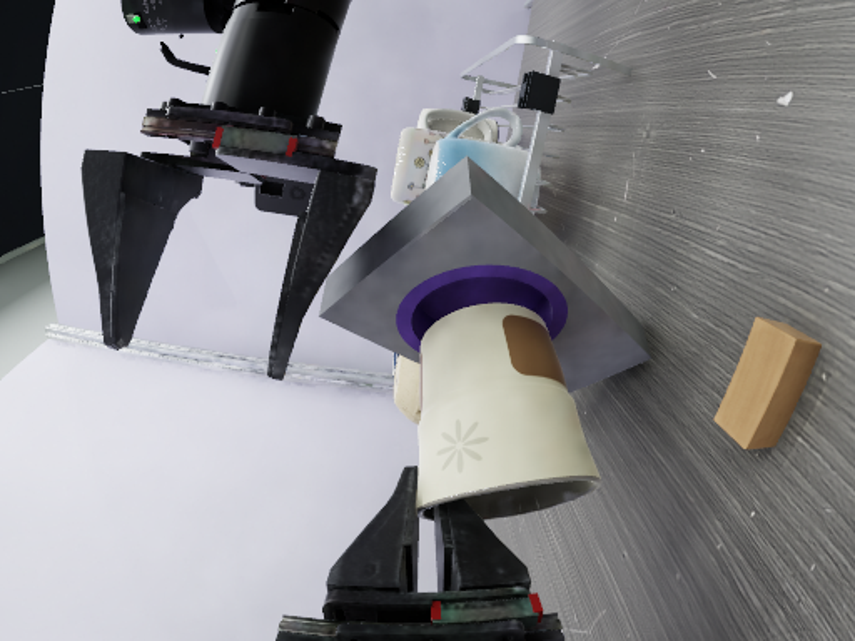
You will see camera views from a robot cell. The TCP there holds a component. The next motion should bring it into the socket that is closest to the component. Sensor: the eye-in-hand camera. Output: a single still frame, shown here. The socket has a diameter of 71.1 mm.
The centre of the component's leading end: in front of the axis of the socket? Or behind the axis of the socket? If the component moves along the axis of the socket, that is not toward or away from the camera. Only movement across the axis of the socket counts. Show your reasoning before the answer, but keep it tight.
Leading end at [484, 340], socket at [482, 323]
Gap along the axis ≈ 5.9 mm
Pushed straight in, it lands at [483, 330]
Its miss has a component of 7.0 px away from the viewer
Scale that way ≈ 1.11 px/mm
Offset = 7.0 / 1.11 = 6.3 mm
=> Behind
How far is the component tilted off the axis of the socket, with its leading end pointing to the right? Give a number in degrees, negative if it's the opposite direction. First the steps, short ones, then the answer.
Leading end at [484, 340]
50 mm back along its center line: [498, 432]
If it were straight, that would be at [490, 433]
The difference has a component of 8.0 px to the right
At about 2.24 px/mm, that's 8.0 / 2.24 = 3.6 mm
Its tail end leans asin(3.6 / 50) = 4° that way, so its leading end points to the left
=> -4
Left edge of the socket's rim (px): [412, 328]
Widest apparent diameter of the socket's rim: 142 px
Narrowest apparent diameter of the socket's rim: 82 px
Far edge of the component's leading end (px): [486, 370]
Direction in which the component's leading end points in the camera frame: [-0.06, -0.80, 0.60]
